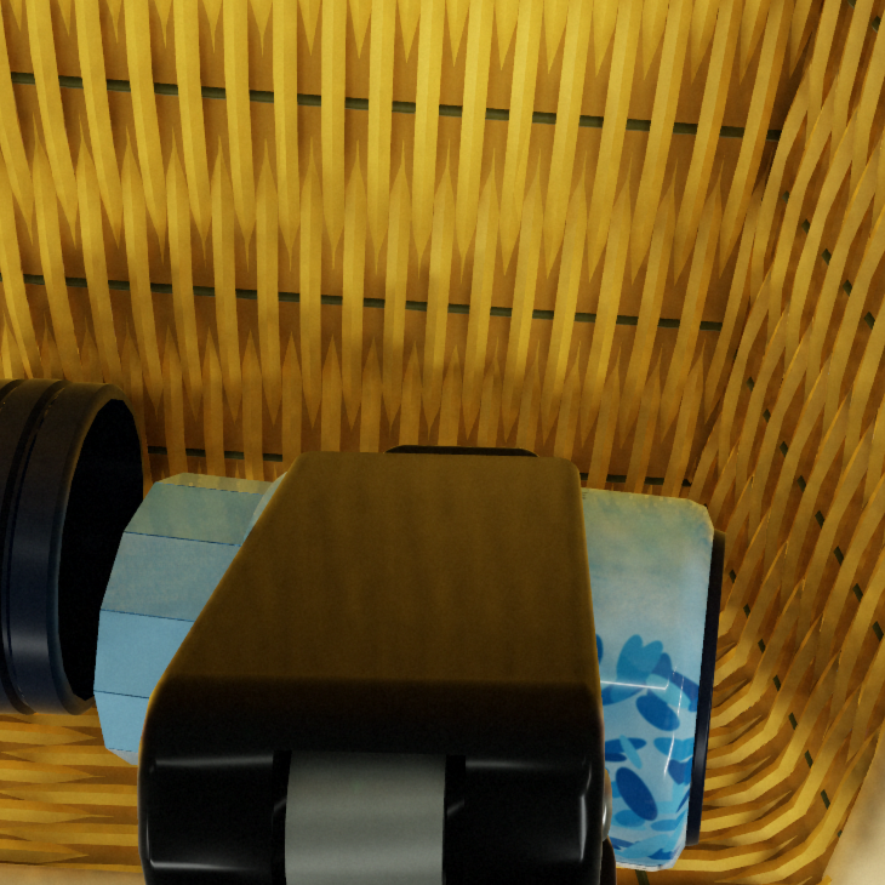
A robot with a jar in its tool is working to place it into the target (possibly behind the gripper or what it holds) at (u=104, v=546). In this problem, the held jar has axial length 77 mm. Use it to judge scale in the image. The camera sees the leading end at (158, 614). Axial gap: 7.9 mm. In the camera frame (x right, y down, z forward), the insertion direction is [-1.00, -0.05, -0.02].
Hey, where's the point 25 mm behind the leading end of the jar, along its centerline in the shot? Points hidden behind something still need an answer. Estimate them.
(331, 636)
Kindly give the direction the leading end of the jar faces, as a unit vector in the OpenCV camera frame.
[-0.99, -0.09, 0.14]
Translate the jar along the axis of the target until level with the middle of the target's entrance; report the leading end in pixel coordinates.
(101, 612)
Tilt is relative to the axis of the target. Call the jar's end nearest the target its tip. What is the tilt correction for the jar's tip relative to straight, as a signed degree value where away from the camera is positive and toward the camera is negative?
-8.5°
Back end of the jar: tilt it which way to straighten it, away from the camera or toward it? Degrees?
Away from the camera, 8.5°
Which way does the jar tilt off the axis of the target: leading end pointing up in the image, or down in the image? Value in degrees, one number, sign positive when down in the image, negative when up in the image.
-3.9
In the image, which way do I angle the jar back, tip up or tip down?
Tip down
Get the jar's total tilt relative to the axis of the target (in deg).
9.4
